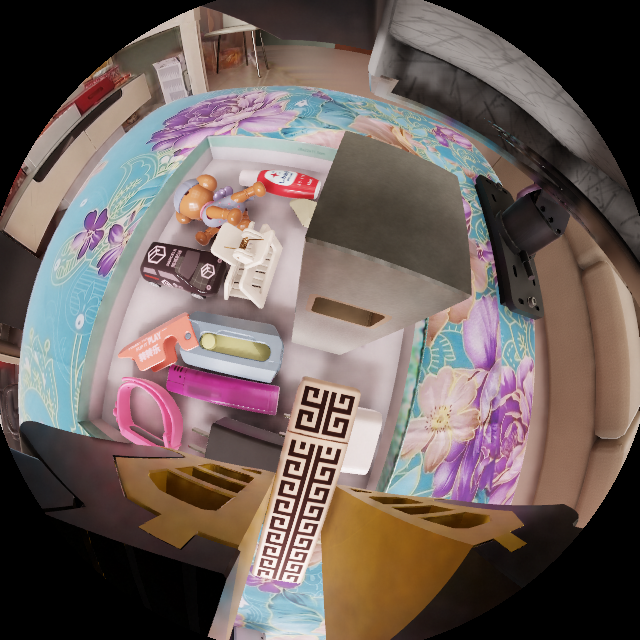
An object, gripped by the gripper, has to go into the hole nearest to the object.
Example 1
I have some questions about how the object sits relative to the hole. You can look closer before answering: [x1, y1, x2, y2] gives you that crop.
[210, 250, 570, 610]
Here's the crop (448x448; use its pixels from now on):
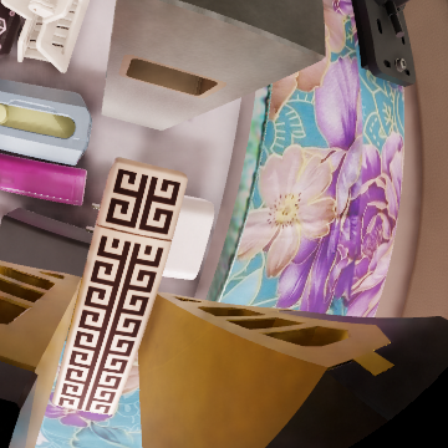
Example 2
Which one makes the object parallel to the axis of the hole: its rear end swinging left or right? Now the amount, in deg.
0 degrees
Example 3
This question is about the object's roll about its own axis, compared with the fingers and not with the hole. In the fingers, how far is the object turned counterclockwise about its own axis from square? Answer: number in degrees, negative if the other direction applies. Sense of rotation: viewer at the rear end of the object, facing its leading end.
+1
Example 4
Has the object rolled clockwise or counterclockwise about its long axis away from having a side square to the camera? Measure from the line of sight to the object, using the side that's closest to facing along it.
Clockwise
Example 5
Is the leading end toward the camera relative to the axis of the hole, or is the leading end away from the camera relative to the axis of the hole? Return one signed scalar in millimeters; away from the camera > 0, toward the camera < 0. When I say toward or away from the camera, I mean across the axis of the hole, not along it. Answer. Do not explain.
+3.8
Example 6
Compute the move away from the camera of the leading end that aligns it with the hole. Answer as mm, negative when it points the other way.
-3.8
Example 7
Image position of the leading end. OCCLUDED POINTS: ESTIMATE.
(150, 164)
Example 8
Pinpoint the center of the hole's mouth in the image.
(169, 79)
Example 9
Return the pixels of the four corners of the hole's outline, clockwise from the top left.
(132, 57), (220, 82), (198, 96), (125, 76)
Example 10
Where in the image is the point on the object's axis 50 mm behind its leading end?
(104, 334)
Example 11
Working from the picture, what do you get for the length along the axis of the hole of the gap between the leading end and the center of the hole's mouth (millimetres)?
21.3 mm
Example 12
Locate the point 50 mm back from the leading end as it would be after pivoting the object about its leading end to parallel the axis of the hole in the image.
(104, 335)
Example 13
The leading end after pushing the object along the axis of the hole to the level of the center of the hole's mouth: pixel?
(168, 83)
